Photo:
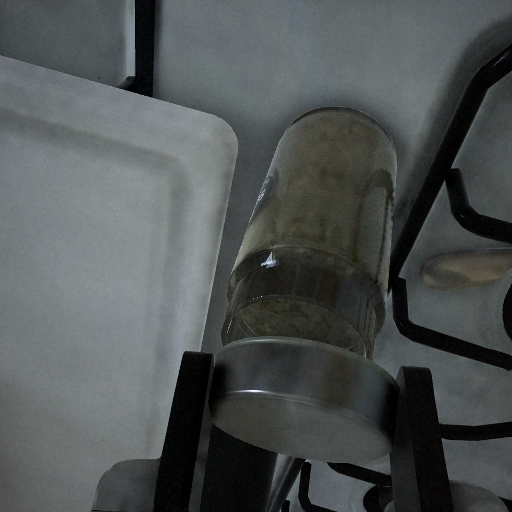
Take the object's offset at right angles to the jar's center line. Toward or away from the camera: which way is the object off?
Away from the camera
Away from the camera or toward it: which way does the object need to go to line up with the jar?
toward
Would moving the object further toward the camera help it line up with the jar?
Yes
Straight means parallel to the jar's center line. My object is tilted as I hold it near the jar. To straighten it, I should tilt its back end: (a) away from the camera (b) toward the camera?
b
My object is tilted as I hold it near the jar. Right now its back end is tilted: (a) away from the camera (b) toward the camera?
a
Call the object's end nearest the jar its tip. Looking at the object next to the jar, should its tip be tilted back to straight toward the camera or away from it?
Its tip should be tilted back away from the camera.
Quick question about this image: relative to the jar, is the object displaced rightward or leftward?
It's displaced rightward.
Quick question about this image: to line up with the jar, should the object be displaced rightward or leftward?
It should be displaced leftward.
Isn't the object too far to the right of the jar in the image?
Yes
